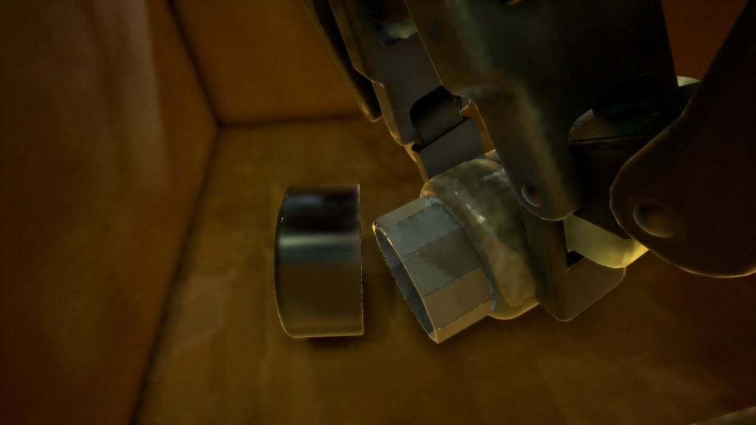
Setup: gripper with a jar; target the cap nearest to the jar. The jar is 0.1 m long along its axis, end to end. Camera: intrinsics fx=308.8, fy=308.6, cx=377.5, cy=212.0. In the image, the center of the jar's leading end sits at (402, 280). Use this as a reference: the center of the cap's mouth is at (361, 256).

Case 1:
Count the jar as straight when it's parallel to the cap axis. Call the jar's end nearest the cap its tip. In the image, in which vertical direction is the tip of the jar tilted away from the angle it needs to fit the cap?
Down
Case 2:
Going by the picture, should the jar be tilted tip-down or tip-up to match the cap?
tip-up
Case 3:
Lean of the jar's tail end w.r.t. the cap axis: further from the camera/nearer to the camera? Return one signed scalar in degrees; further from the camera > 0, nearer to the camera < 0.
1
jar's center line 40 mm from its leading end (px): (516, 218)
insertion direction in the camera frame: [-1.00, 0.03, -0.06]
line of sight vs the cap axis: 90 degrees
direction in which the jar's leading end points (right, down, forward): [-0.89, 0.44, -0.14]
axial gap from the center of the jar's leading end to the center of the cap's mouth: 11.6 mm
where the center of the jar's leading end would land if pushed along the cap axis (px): (361, 281)
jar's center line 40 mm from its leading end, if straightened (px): (536, 274)
